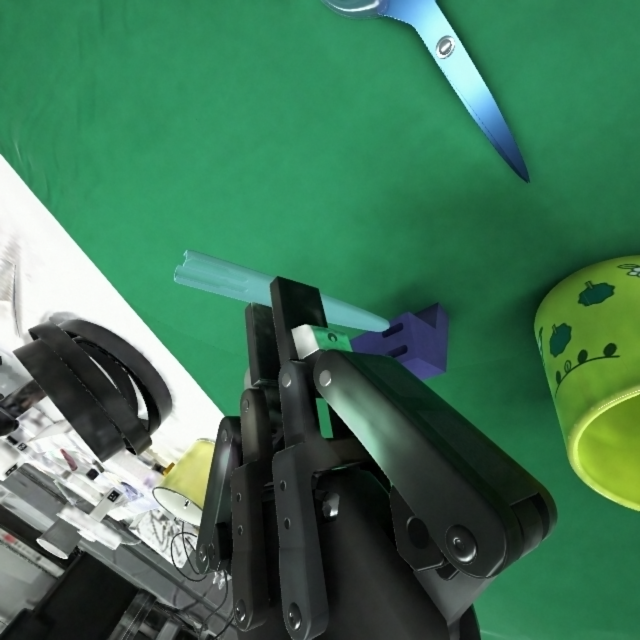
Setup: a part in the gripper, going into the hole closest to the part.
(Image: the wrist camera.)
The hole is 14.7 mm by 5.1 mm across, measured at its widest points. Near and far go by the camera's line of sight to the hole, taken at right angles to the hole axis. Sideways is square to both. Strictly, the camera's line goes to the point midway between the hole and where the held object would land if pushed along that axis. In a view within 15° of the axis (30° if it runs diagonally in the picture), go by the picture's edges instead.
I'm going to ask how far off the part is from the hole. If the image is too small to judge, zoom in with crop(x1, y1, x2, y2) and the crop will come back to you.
crop(310, 250, 420, 360)
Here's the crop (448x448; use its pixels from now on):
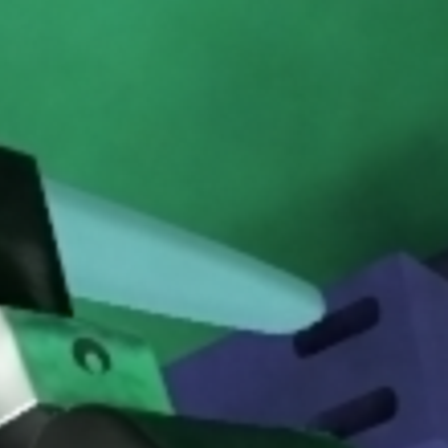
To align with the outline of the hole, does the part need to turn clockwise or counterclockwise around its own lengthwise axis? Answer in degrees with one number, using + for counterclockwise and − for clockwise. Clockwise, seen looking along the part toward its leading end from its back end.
-3
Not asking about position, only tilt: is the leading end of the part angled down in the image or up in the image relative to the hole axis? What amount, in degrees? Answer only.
up, 9 degrees
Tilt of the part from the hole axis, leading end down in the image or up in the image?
up
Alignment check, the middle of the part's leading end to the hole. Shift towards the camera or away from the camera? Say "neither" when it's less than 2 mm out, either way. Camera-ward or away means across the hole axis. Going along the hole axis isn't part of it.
neither
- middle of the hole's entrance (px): (335, 327)
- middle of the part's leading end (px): (315, 315)
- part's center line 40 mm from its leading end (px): (97, 250)
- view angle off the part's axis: 42 degrees
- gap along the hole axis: 4.0 mm
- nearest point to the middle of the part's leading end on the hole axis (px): (318, 318)
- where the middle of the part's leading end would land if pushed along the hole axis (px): (332, 325)
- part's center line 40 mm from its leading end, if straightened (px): (115, 204)
